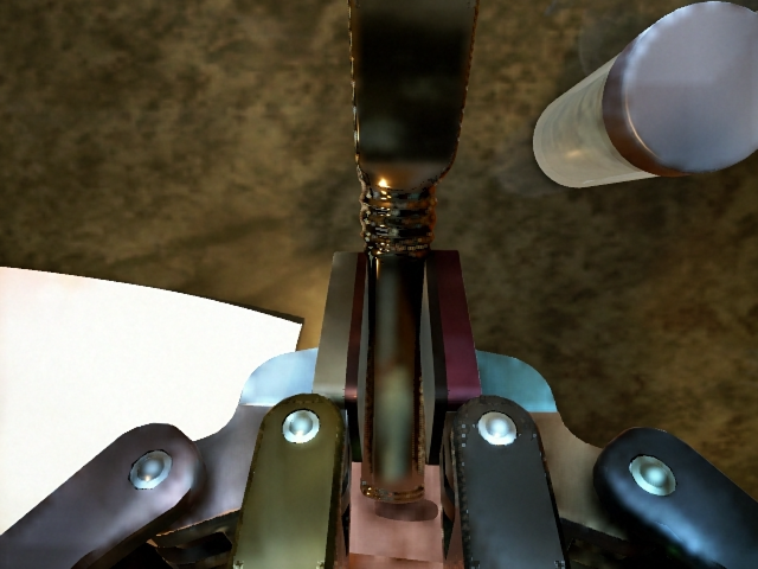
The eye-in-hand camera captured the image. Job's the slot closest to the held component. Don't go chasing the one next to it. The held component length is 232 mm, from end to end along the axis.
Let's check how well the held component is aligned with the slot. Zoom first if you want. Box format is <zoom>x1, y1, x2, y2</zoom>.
<zoom>250, 260, 540, 550</zoom>
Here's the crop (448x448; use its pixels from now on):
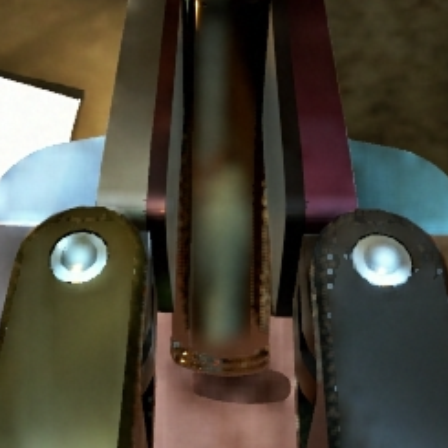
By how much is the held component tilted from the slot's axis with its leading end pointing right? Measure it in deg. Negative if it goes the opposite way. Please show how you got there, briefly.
Leading end at x=219, y=359
50 mm back along its center line: x=222, y=209
If it were straight, that would be at x=217, y=172
The difference has a component of 5.3 px right
At about 5.6 px/mm, that's 5.3 / 5.6 = 0.9 mm
Its back end leans asin(0.9 / 50) = 1° that way, so its leading end points left
=> -1
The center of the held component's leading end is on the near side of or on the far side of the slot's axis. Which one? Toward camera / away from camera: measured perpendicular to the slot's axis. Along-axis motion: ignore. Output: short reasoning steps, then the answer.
Leading end at x=219, y=359, slot at x=240, y=383
Gap along the axis ≈ 10.7 mm
Pushed straight in, it lands at x=220, y=392
Its miss has a component of 9.3 px to the near side
Scale that way ≈ 3.96 px/mm
Offset = 9.3 / 3.96 = 2.3 mm
=> Near side
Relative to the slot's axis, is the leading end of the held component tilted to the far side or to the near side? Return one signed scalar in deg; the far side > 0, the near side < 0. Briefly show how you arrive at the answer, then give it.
Leading end at x=219, y=359
50 mm back along its center line: x=222, y=209
If it were straight, that would be at x=217, y=172
The difference has a component of 33.2 px to the near side
At about 3.59 px/mm, that's 33.2 / 3.59 = 9.2 mm
Its back end leans asin(9.2 / 50) = 11° that way, so its leading end points to the far side
=> 11
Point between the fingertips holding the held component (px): x=225, y=40
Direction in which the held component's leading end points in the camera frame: [0.01, 0.79, 0.61]
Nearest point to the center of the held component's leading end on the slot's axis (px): x=240, y=350
